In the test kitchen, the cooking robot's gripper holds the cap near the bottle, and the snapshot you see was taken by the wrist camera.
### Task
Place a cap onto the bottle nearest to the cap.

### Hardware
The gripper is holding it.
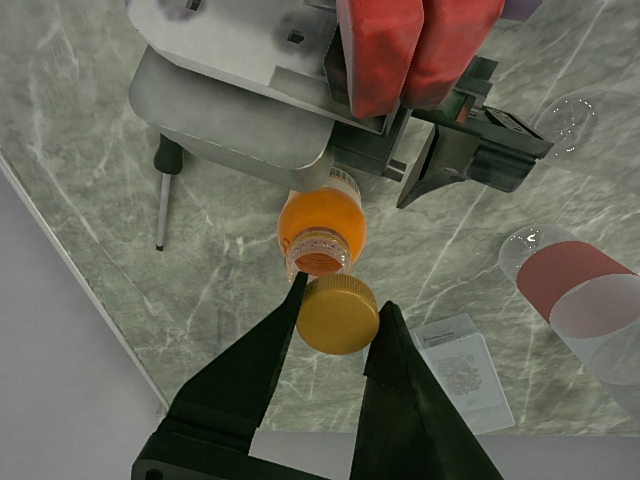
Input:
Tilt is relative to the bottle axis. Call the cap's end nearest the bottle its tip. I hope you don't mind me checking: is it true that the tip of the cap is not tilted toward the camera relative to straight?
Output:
Yes
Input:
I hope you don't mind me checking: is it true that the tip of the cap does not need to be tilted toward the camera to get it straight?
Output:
No
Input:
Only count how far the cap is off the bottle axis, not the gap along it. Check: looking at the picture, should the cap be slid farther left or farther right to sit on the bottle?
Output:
Farther left
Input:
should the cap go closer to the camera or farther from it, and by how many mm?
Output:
closer to the camera, 5.1 mm
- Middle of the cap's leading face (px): (337, 307)
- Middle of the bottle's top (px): (316, 276)
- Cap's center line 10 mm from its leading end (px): (336, 320)
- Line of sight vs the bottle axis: 38°
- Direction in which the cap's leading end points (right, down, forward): [0.07, -0.40, 0.91]
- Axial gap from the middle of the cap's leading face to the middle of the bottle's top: 1.82 cm
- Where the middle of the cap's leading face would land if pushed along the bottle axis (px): (337, 284)
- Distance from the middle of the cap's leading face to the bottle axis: 1.26 cm
